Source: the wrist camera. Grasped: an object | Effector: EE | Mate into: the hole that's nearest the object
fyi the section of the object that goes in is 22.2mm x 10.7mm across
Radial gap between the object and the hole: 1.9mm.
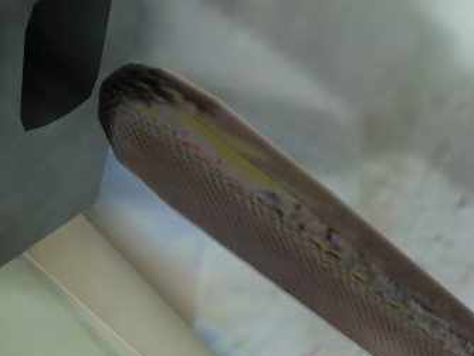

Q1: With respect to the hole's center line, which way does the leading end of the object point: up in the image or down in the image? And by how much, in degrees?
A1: 1 deg down
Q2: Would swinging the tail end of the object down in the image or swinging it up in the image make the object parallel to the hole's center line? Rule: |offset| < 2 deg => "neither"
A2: neither
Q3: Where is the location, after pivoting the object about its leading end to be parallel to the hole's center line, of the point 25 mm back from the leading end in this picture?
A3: (263, 216)
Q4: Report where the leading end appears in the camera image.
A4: (114, 94)
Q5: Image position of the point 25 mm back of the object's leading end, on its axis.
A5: (265, 215)
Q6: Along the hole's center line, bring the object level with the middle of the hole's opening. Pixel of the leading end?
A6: (78, 64)
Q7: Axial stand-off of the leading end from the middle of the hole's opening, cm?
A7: 0.5 cm
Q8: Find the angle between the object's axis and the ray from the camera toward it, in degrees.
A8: 71
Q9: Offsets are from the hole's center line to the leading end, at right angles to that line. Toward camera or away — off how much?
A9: 4 mm away from the camera.
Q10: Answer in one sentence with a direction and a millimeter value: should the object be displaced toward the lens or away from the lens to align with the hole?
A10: It should be displaced 4 mm toward the lens.
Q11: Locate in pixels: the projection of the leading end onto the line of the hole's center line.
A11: (103, 88)
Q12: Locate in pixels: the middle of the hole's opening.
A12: (65, 57)
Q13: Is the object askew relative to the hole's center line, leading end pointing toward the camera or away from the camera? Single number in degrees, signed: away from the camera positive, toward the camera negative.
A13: 0
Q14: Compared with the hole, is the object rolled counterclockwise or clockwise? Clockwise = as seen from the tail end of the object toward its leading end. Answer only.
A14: Counterclockwise
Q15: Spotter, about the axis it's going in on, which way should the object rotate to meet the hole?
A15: Clockwise
